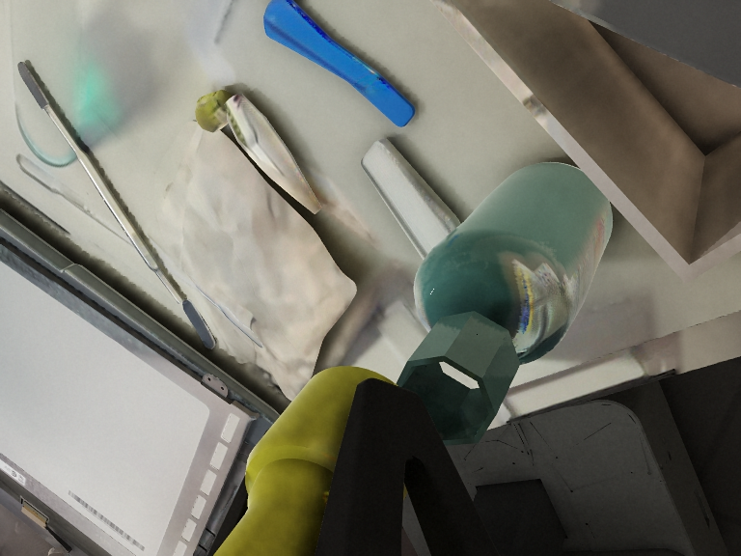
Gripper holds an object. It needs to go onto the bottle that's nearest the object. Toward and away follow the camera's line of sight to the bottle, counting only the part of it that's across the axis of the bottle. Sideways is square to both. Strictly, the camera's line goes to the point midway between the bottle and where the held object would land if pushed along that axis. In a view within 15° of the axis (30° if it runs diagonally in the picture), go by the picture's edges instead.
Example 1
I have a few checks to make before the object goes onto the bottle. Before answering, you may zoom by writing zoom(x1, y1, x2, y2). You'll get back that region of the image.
zoom(150, 126, 580, 556)
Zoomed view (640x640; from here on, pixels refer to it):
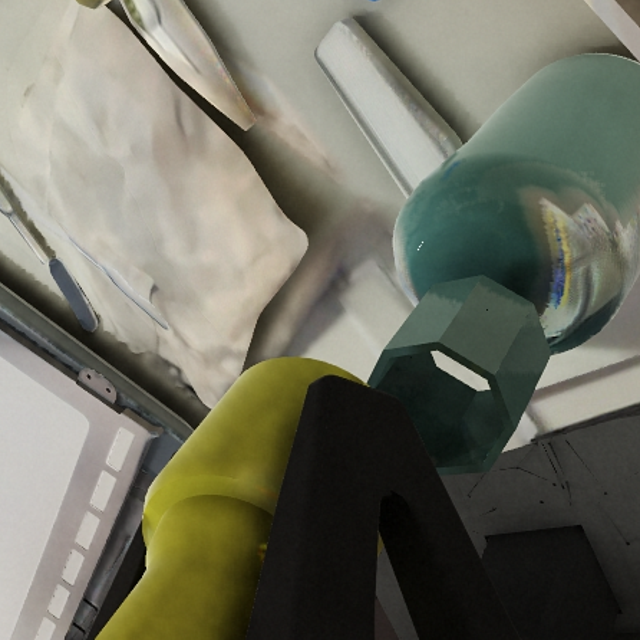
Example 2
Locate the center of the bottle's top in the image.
(436, 411)
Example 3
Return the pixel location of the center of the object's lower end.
(321, 439)
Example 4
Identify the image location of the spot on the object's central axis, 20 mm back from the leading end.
(257, 535)
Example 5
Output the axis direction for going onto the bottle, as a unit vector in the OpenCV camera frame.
[0.42, -0.39, 0.82]
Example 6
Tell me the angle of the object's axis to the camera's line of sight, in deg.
45.0
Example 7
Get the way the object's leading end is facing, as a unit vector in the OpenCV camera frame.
[0.40, -0.42, 0.82]
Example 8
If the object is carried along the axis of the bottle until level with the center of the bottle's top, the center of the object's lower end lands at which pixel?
(357, 391)
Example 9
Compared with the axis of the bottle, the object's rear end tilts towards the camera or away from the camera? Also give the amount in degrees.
0.8° away
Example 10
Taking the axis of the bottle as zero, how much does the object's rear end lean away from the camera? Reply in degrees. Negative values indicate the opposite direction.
+0.8
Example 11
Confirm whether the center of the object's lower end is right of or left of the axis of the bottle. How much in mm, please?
11.3 mm left
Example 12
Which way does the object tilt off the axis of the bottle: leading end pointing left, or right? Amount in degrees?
2.1° left
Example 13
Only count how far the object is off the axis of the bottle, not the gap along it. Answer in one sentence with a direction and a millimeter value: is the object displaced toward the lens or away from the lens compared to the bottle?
It is displaced 5.6 mm away from the lens.
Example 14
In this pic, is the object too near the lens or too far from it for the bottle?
Too far
